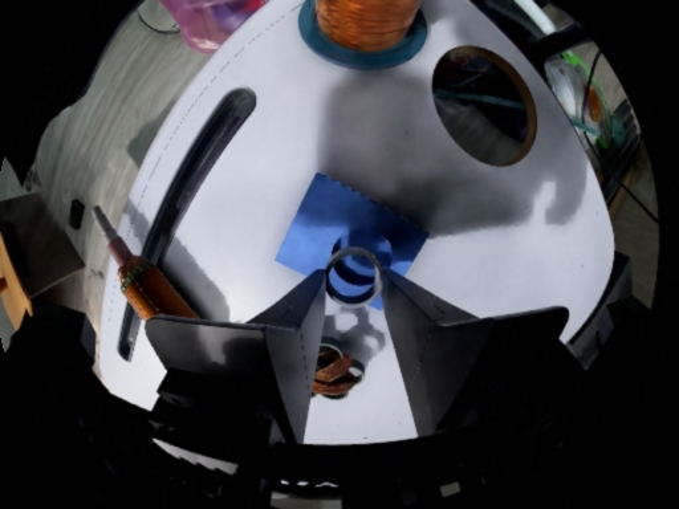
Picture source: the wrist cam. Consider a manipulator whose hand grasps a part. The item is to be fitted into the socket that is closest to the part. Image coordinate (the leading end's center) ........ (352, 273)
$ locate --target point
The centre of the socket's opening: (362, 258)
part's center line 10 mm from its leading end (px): (354, 280)
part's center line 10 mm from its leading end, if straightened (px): (353, 282)
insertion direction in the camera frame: [0.01, -0.30, 0.95]
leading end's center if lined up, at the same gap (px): (363, 263)

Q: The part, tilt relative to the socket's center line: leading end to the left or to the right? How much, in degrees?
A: 2.9 degrees left
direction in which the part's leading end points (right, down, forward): [-0.02, -0.20, 0.98]
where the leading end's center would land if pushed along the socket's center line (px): (351, 268)
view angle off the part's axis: 16.6 degrees

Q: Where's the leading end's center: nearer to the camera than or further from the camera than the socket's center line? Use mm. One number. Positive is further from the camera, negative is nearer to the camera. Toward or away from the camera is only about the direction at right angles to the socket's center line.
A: +4

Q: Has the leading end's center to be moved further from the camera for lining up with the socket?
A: no
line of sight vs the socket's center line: 19.1 degrees
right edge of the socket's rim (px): (392, 252)
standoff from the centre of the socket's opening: 8 mm
